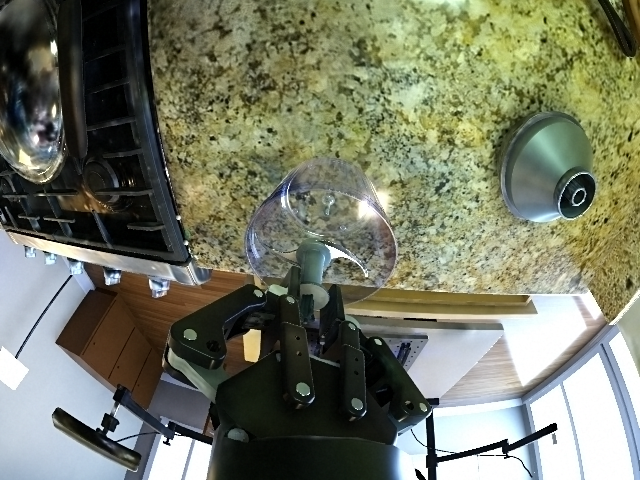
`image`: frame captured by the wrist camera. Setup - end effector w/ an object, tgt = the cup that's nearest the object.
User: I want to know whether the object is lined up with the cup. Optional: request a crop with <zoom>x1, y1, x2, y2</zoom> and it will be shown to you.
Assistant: <zoom>220, 60, 550, 390</zoom>
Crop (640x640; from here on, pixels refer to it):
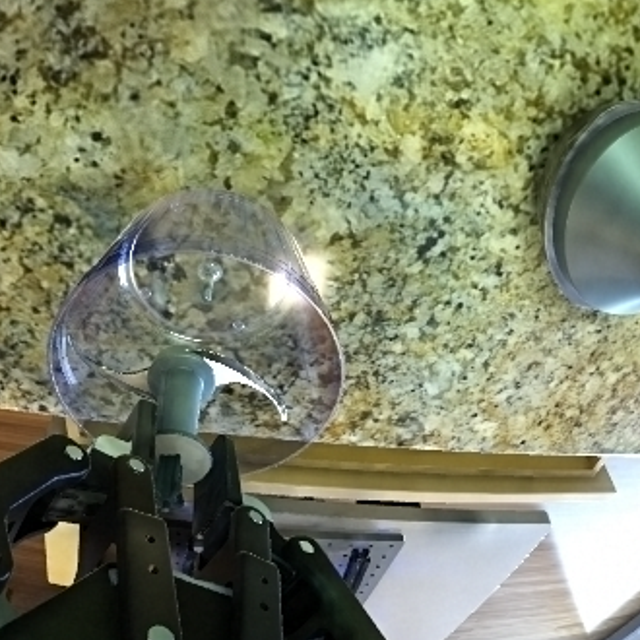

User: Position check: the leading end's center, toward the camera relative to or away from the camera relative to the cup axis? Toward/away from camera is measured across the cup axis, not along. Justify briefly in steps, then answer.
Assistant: Leading end at (182, 368), cup at (192, 383)
Gap along the axis ≈ 1.8 mm
Pushed straight in, it lands at (183, 365)
Its miss has a component of 15.5 px toward the camera
Scale that way ≈ 1.69 px/mm
Offset = 15.5 / 1.69 = 9.2 mm
=> Toward

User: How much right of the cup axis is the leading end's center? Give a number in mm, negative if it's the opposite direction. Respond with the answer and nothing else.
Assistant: -5.4

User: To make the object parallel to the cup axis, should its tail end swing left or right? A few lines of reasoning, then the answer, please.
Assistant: Leading end at (182, 368)
50 mm back along its center line: (174, 448)
If it were straight, that would be at (166, 457)
The difference has a component of 6.7 px right
At about 2.76 px/mm, that's 6.7 / 2.76 = 2.4 mm
Its tail end leans asin(2.4 / 50) = 3° that way, so its leading end points left
=> Left

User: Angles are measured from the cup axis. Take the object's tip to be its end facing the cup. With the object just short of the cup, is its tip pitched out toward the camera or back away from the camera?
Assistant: Back away from the camera

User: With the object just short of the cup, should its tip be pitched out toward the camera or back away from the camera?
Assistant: Out toward the camera

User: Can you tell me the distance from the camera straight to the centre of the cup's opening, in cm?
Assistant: 23.9 cm

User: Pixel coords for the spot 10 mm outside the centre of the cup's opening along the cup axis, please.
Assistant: (190, 398)

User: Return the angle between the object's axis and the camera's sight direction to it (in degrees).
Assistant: 35

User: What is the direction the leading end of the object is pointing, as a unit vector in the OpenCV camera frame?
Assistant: [0.04, -0.54, 0.84]

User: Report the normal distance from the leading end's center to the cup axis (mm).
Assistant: 10.7
